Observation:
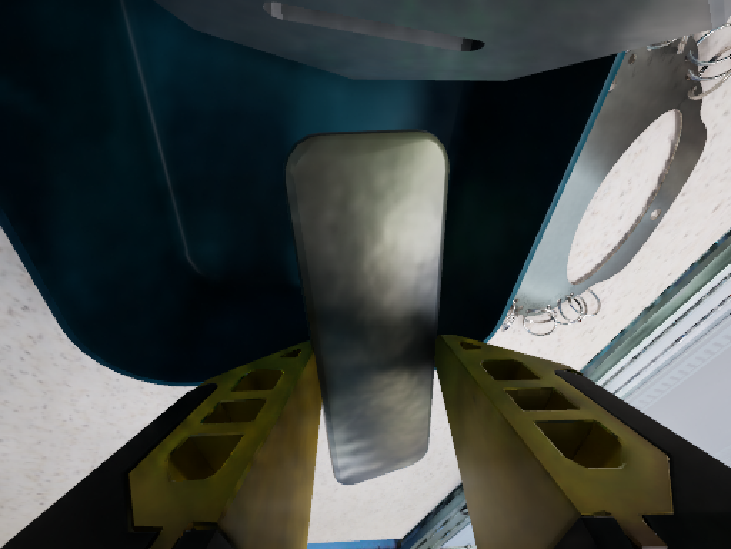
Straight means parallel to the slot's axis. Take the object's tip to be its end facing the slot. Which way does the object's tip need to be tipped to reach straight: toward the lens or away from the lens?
Toward the lens, by 4°.
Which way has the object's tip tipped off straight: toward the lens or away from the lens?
Away from the lens, by 4°.
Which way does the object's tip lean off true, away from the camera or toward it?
Away
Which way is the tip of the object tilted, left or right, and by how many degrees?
Left, 9 degrees
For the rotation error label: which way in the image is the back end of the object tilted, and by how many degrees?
Right, 9°
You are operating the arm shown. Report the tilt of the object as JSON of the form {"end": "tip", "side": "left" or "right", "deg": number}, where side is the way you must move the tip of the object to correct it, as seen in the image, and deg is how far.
{"end": "tip", "side": "right", "deg": 9}
